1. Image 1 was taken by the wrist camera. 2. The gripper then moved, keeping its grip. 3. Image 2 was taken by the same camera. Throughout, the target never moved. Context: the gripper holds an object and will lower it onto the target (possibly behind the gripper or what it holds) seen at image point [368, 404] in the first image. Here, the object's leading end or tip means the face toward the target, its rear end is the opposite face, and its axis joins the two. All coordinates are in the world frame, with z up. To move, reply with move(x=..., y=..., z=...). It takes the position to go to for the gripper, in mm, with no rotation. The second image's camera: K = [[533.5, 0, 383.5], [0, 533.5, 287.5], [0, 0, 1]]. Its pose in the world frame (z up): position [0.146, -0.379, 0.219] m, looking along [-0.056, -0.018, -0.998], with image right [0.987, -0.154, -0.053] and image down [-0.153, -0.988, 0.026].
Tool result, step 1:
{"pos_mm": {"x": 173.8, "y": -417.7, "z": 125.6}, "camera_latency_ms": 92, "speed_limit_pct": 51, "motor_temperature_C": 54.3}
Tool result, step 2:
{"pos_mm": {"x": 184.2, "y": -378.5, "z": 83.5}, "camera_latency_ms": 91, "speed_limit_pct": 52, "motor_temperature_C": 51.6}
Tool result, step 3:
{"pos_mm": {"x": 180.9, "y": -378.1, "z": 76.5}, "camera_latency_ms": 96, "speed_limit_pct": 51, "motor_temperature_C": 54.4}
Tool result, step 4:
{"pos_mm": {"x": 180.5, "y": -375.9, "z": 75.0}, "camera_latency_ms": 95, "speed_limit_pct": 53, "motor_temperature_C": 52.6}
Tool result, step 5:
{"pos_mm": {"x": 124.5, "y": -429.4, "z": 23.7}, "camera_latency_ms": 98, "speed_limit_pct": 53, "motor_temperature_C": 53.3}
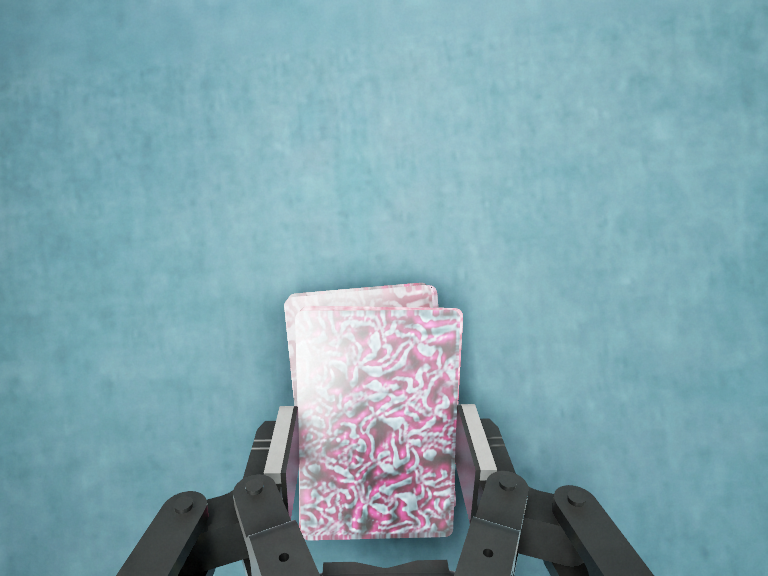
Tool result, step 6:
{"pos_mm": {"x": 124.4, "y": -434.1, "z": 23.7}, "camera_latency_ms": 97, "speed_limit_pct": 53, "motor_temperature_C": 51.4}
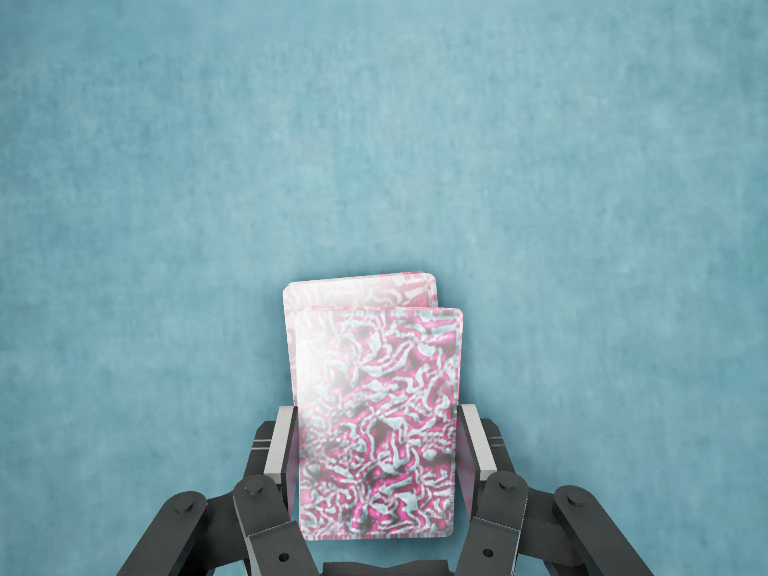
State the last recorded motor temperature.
51.4 C
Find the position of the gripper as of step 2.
{"x": 184.2, "y": -378.5, "z": 83.5}
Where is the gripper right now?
{"x": 124.4, "y": -434.1, "z": 23.7}
